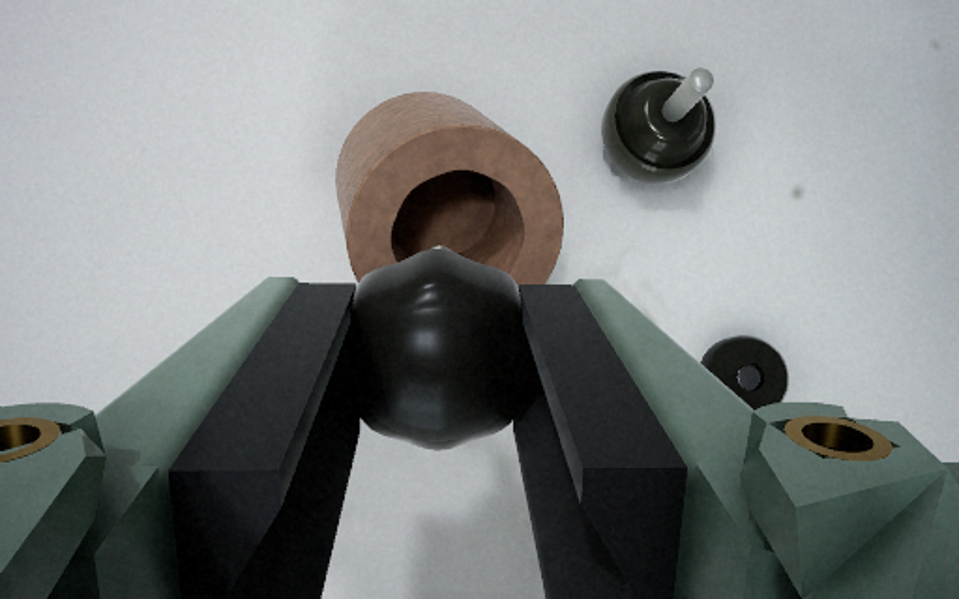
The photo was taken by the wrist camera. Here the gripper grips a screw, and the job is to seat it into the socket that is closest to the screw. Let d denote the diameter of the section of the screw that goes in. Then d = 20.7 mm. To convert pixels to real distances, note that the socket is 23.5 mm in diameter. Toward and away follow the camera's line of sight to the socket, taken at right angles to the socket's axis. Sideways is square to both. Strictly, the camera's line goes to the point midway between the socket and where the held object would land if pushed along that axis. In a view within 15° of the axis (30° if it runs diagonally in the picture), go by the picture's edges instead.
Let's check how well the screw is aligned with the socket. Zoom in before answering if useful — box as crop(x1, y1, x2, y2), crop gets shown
crop(250, 110, 590, 450)
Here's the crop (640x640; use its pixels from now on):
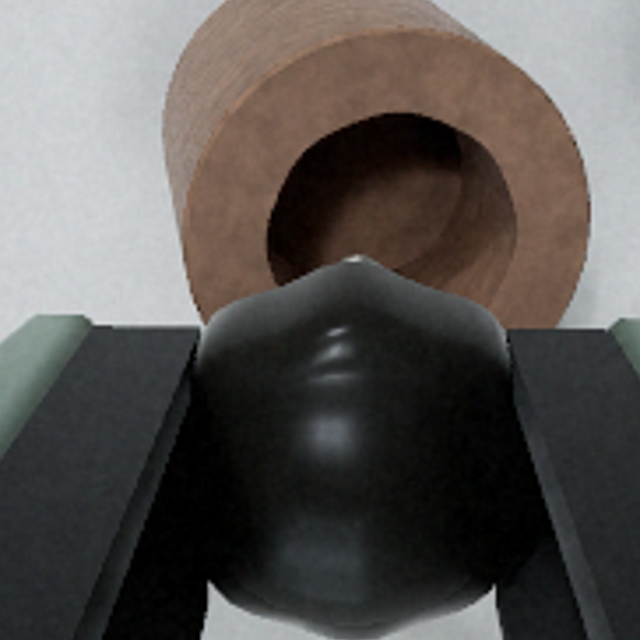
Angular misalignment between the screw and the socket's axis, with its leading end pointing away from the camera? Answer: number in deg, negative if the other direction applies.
-0.1
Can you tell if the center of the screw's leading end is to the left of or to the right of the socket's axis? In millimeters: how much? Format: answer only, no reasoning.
left, 4.9 mm
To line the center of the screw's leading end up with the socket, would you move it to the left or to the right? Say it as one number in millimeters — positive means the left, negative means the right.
-4.9
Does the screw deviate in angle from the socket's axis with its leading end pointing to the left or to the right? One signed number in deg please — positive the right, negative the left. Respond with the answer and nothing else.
+11.6
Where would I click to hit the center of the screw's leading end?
(357, 285)
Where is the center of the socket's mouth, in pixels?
(394, 239)
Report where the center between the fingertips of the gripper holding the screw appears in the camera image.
(353, 477)
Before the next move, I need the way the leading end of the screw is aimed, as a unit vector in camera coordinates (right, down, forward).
[-0.04, -0.48, 0.88]
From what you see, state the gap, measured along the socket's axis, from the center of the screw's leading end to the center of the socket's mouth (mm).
6.6 mm
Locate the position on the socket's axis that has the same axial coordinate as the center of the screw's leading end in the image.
(408, 262)
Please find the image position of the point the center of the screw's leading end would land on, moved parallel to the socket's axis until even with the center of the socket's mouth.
(345, 261)
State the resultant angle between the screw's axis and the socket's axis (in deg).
11.6 deg
